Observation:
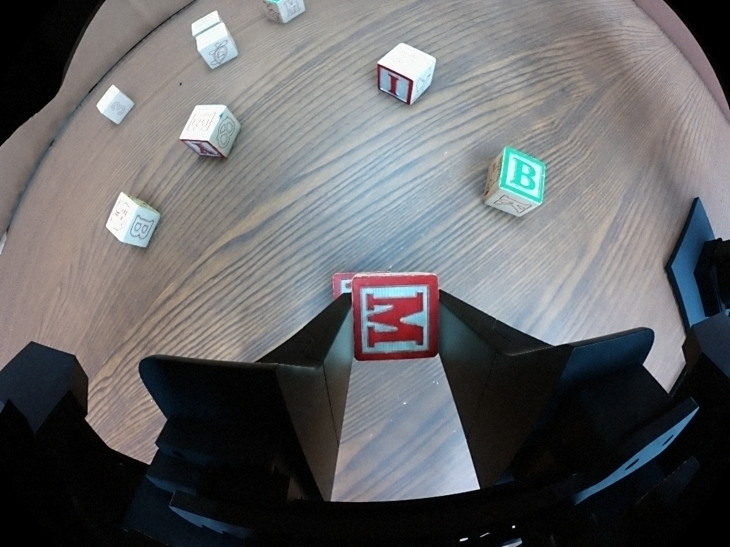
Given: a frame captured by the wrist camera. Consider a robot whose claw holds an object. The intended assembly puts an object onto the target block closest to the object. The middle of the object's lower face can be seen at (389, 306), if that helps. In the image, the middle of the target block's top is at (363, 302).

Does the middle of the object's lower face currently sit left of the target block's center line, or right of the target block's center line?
right

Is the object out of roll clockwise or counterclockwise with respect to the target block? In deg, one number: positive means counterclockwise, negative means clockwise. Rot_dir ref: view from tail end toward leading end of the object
-1

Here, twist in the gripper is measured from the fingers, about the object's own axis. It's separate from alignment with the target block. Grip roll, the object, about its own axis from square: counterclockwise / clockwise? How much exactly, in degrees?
0°

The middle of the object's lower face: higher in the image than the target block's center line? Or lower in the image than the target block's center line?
lower

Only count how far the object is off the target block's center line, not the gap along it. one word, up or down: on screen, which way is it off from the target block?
down

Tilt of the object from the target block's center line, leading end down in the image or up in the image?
up

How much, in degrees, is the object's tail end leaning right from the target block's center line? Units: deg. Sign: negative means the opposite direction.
2

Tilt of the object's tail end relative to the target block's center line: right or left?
right

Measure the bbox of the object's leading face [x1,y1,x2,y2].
[354, 271, 422, 340]

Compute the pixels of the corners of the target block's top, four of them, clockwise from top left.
(332, 273), (391, 270), (394, 330), (334, 332)

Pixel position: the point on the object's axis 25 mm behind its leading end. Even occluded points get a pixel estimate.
(395, 316)

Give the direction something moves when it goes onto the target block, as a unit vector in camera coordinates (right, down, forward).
[0.04, 0.08, 1.00]

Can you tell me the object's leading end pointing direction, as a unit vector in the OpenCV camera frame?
[0.00, -0.03, 1.00]

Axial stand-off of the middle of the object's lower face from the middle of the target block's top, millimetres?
Unclear when looking along the axis: roughly 12 to 27 mm. A look from the side would help.

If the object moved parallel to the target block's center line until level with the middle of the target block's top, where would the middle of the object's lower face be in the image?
(387, 305)

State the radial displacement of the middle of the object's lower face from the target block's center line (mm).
12.5 mm
